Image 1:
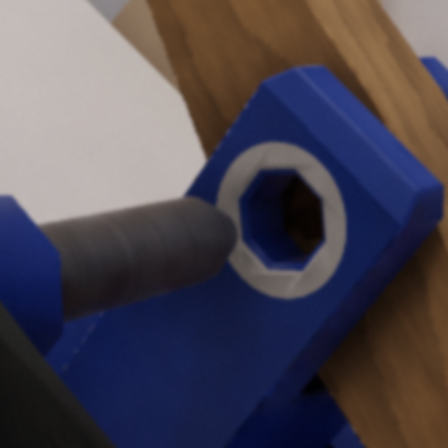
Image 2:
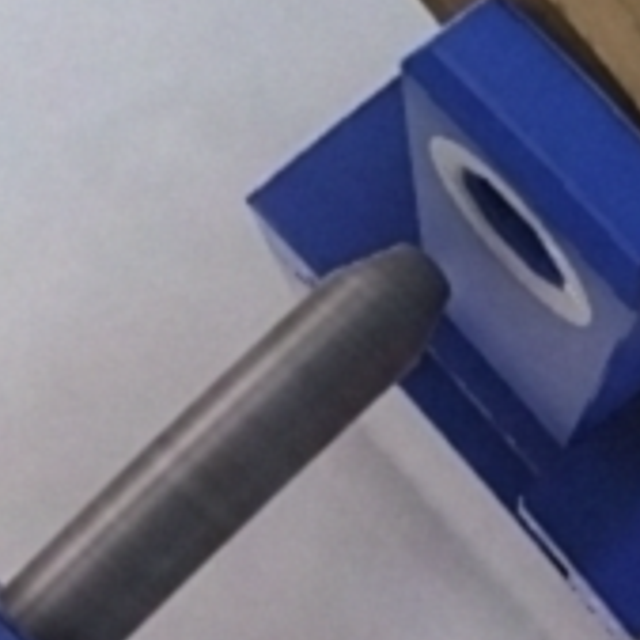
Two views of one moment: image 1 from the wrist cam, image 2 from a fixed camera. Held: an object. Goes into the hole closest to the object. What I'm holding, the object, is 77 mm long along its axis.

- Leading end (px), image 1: (217, 233)
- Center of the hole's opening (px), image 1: (279, 219)
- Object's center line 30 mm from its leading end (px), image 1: (22, 280)
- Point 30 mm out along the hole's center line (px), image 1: (63, 271)
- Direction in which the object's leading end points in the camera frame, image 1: [0.54, -0.03, 0.84]
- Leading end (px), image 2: (429, 267)
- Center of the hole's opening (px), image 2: (510, 230)
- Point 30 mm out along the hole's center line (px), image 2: (144, 540)
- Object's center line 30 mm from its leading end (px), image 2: (88, 590)
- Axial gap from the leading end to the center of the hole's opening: 5 mm
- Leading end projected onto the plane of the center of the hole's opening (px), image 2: (487, 220)
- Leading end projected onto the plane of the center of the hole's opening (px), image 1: (249, 226)
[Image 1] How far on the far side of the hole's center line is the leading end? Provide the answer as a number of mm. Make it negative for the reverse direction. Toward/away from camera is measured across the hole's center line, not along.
4
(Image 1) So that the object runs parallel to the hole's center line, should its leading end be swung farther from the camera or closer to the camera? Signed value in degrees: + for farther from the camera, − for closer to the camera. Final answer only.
-8
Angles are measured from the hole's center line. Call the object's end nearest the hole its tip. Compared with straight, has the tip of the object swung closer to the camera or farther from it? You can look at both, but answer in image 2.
farther
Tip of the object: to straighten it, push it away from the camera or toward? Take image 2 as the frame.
Toward
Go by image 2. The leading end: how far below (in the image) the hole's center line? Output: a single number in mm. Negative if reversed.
-1
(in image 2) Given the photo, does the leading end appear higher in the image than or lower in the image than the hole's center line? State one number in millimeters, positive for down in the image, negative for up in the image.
-1
